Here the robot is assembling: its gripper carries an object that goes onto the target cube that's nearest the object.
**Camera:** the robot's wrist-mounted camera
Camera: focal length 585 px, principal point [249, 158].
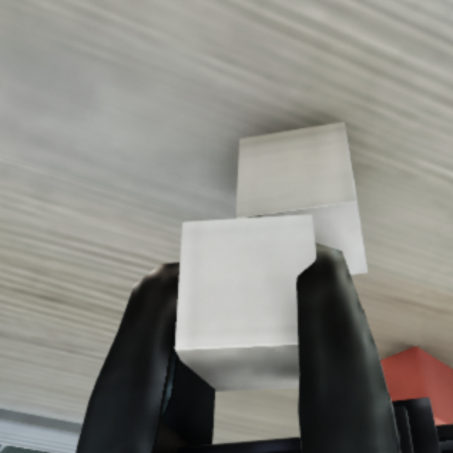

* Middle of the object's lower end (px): [252, 248]
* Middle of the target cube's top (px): [304, 247]
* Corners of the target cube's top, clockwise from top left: [234, 218], [356, 201], [368, 273], [260, 286]
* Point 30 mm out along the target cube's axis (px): [311, 361]
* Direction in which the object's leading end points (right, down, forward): [-0.02, -0.80, 0.60]
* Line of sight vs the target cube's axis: 52.6°
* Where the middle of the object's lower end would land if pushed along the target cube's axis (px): [252, 233]
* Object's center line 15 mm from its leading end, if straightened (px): [251, 303]
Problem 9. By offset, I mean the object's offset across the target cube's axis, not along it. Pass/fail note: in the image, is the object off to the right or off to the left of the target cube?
Off to the left
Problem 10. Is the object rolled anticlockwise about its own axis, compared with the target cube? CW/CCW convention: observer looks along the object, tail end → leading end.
No
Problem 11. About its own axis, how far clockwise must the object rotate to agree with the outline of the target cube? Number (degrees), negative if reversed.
-8.4
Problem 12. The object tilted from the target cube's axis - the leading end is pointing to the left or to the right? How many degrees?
1.7° left
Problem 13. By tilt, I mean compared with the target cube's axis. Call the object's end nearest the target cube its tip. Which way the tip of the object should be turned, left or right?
It should be turned to the right.
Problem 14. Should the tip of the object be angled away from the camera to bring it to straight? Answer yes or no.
yes
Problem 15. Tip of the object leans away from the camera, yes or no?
No
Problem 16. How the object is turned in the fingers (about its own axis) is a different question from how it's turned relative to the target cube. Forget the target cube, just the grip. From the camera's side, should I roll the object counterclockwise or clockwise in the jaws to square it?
counterclockwise
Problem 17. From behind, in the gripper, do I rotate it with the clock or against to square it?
against
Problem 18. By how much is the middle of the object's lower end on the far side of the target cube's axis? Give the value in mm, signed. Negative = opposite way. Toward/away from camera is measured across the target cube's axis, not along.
-5.8
